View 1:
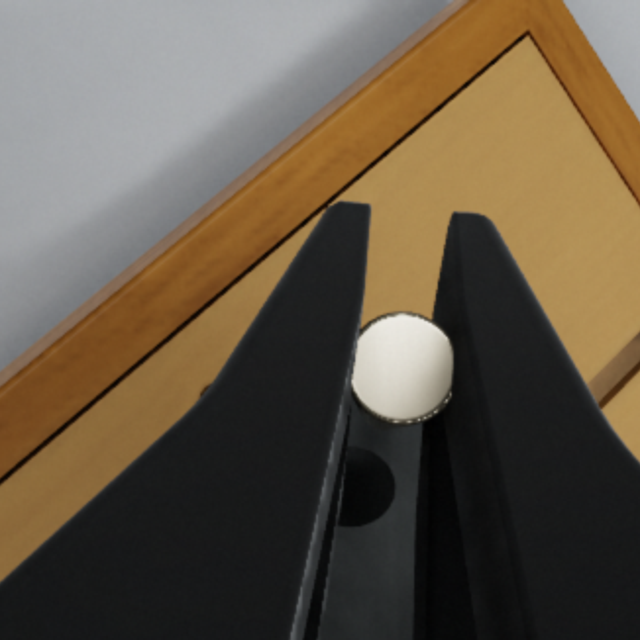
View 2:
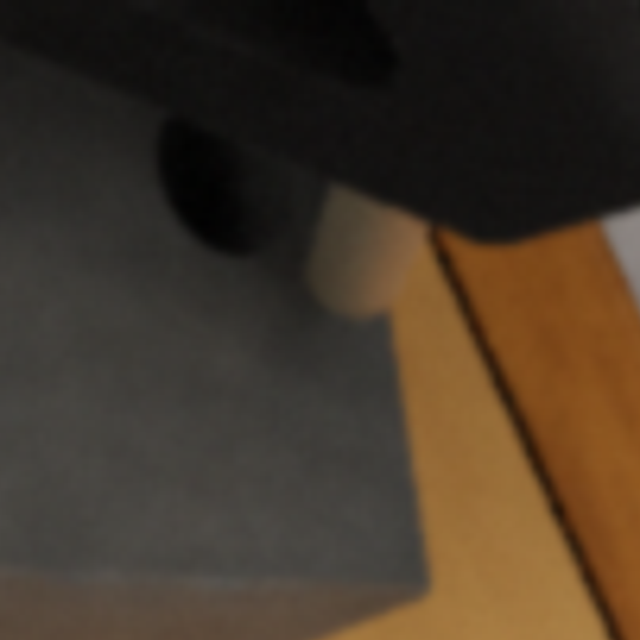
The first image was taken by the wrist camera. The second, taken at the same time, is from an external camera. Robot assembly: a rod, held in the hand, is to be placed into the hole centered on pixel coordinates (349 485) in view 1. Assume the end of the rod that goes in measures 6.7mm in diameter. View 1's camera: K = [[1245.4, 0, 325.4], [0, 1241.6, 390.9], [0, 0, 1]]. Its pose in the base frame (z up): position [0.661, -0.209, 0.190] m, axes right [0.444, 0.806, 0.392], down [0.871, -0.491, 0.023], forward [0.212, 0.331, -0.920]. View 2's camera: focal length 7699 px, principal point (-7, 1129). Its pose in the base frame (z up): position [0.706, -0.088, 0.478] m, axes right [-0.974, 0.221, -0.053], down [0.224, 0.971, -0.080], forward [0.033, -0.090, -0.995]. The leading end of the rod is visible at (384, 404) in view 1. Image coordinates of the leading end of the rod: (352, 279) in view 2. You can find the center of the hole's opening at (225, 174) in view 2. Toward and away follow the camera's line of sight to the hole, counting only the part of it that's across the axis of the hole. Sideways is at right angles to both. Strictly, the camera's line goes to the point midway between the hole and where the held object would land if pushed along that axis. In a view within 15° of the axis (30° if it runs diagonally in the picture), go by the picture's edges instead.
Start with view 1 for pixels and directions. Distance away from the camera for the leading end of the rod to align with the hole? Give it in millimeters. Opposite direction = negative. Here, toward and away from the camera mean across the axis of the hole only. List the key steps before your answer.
View 1: leading end at (384, 404), hole at (349, 485)
View 2: leading end at (352, 279), hole at (225, 174)
Let g be the gap along the axis, d the offset away from view 1's camera, and s the offset to the right in view 1
s ≈ 2.9 mm
In view 1 it looks 8.2 mm out along the axis: 0.49 g + 0.87 d - 0.02 s = 8.2
In view 2 it looks 7.9 mm across the axis (down is positive): 0.84 d + 0.54 s = 7.9
Solving: g = 3.5 mm, d = 7.5 mm
=> -7.5

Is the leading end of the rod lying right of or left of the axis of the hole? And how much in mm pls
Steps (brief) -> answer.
Leading end at (384, 404), hole at (349, 485)
Gap along the axis ≈ 3.6 mm
Pushed straight in, it lands at (382, 423)
Its miss has a component of 29.3 px right
Scale that way ≈ 9.96 px/mm
Offset = 29.3 / 9.96 = 2.9 mm
=> Right, 2.9 mm

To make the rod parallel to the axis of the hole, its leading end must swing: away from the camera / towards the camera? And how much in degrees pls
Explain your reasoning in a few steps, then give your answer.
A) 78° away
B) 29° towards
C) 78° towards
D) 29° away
If it were straight, the rod would be seen about 33° from end-on
It's seen about 4° from end-on
Its back end leans 33 - 4 = 29° towards the camera, so its leading end points away from the camera
=> B
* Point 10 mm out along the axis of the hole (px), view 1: (351, 432)
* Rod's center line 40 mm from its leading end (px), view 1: (402, 368)
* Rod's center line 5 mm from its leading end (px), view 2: (371, 229)
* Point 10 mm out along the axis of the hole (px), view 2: (346, 116)
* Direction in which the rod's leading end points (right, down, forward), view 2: [-0.16, 0.43, 0.89]
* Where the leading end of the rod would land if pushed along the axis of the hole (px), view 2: (309, 299)

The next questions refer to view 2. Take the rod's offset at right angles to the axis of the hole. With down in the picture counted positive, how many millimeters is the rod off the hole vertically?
7.9 mm

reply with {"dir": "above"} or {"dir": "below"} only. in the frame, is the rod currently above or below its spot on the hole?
{"dir": "below"}
